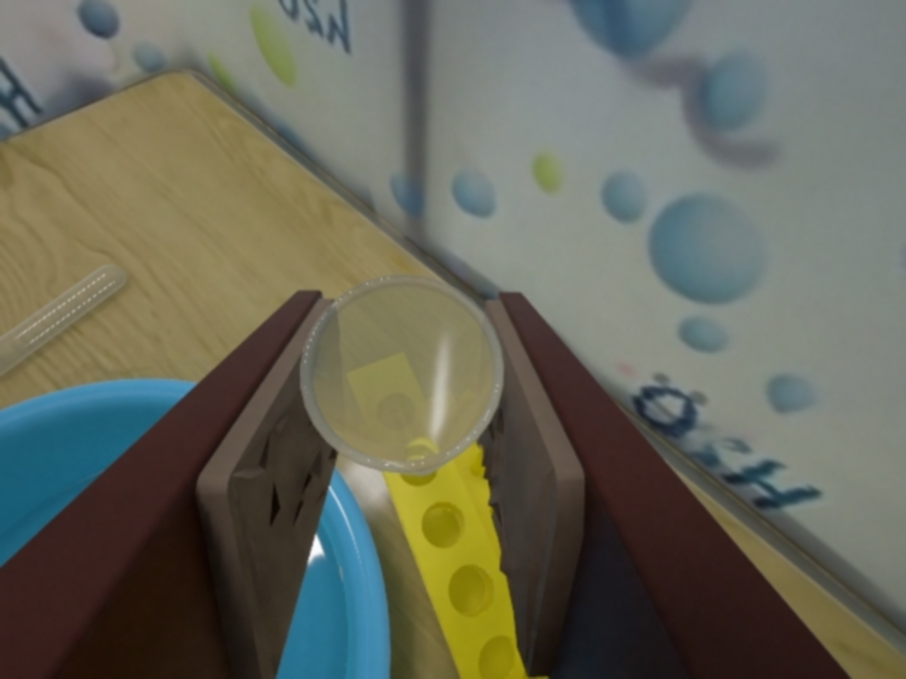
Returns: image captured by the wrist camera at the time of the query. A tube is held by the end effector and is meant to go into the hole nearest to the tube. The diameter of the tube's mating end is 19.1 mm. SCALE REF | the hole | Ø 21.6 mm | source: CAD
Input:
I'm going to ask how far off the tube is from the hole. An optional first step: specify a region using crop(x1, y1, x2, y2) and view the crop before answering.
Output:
crop(330, 370, 480, 520)
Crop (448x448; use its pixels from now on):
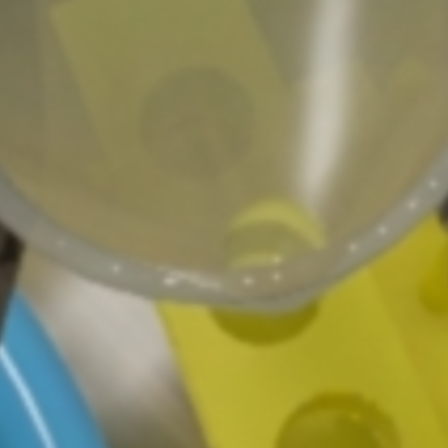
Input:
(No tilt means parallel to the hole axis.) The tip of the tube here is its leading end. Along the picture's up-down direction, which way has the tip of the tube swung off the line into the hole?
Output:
Upward
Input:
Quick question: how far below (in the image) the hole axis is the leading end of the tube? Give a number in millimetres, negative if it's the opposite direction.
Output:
-3.5
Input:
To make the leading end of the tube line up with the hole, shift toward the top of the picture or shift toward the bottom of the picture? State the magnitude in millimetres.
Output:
3.5 mm down
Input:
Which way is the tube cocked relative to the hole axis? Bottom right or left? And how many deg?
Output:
1.4° right
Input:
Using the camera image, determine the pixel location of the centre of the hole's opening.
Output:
[264, 281]
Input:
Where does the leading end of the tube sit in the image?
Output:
[276, 255]
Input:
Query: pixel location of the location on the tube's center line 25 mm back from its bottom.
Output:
[274, 248]
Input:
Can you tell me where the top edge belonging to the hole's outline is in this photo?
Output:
[266, 219]
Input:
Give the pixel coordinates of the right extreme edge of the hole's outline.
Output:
[327, 282]
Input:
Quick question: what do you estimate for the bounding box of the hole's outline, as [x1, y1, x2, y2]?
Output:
[202, 220, 326, 345]
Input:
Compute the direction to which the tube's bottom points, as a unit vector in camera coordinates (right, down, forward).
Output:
[-0.05, 0.29, 0.96]
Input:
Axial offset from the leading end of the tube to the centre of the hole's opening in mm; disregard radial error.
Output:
Hard to tell when looking along the axis: probably 0 to 8 mm. A look from the side would settle it.
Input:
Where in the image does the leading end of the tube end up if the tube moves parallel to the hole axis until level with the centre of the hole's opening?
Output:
[276, 261]
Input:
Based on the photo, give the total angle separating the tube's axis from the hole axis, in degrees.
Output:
10.9
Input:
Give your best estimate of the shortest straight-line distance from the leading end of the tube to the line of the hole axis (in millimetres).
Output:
4.0
